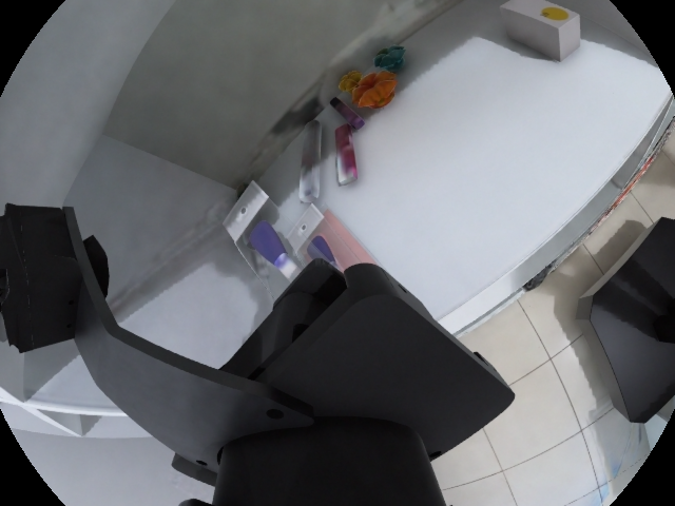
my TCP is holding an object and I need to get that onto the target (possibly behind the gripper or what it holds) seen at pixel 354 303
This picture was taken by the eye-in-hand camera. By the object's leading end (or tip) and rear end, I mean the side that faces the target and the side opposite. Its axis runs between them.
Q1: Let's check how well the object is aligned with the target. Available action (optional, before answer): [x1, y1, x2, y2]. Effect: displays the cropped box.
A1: [210, 86, 630, 506]
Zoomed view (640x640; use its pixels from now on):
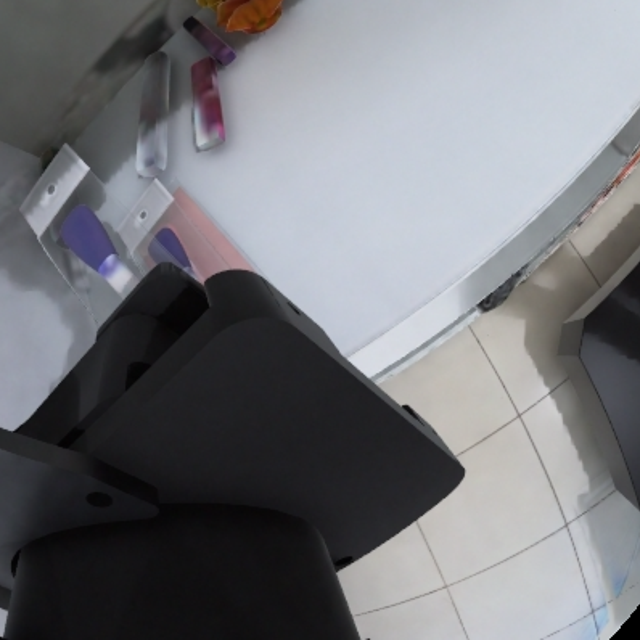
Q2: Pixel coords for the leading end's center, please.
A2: [154, 309]
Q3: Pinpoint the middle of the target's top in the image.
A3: [220, 331]
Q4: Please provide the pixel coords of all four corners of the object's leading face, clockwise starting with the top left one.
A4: [67, 143], [364, 447], [277, 515], [20, 209]
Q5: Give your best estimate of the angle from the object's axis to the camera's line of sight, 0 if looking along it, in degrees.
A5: 29
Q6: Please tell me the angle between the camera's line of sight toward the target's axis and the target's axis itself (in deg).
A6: 33
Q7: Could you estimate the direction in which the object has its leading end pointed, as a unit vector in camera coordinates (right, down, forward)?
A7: [0.39, 0.11, 0.92]
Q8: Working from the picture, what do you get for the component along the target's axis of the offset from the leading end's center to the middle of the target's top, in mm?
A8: 36.9
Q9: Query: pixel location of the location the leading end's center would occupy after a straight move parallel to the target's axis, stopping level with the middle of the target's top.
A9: [206, 318]
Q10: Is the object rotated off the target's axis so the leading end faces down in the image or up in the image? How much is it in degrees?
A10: 6 degrees up
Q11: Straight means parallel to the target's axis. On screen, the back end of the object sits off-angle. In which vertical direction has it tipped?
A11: Down
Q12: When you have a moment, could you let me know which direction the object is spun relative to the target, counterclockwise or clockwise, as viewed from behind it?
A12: Counterclockwise
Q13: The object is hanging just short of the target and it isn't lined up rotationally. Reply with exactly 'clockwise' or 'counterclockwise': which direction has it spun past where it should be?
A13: counterclockwise
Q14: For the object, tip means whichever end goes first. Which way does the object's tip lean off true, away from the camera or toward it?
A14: Away
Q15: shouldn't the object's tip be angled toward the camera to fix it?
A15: yes
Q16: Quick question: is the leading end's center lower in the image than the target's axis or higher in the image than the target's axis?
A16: higher
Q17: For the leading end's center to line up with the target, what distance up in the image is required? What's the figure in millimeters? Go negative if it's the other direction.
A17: -5.4
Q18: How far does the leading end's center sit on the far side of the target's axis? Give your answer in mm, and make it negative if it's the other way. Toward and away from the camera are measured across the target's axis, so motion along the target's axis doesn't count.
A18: 9.1
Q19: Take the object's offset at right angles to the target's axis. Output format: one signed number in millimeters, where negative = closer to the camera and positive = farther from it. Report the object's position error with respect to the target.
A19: 9.1
